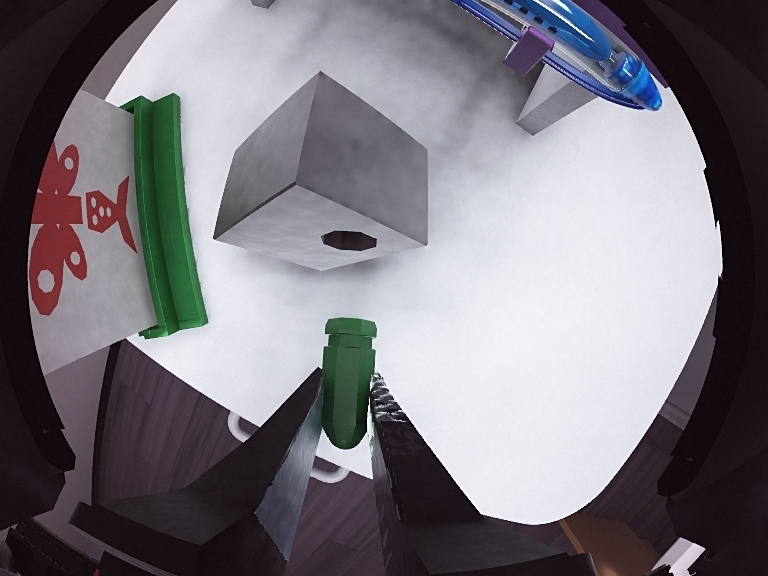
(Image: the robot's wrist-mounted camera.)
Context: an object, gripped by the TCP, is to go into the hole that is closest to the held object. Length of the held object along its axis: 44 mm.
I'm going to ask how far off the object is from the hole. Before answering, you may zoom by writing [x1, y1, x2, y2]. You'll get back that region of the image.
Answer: [230, 130, 590, 490]
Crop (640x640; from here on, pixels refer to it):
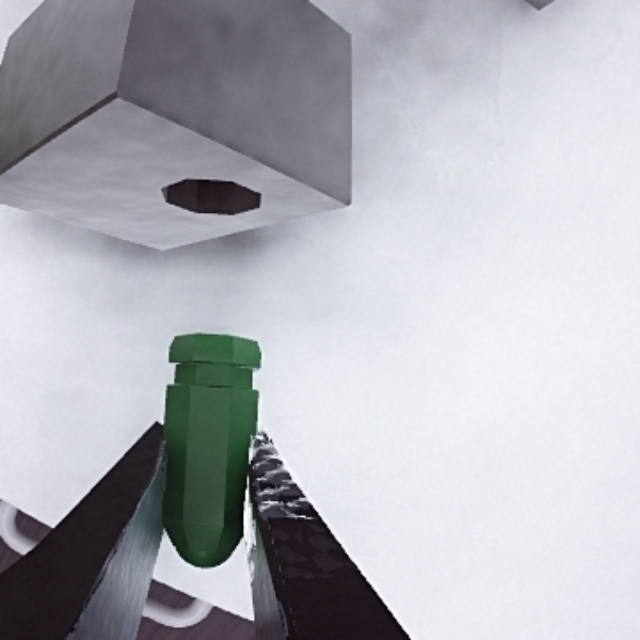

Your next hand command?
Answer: Move the object 3 mm left and 9 mm towards the camera. Then slide it straight in.
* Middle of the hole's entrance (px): (211, 198)
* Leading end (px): (217, 339)
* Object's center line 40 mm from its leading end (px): (204, 548)
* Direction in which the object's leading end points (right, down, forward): [0.05, -0.97, 0.24]
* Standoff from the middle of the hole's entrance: 25 mm
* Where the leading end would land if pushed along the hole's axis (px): (226, 214)
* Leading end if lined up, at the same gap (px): (201, 332)
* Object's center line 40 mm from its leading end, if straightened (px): (205, 547)
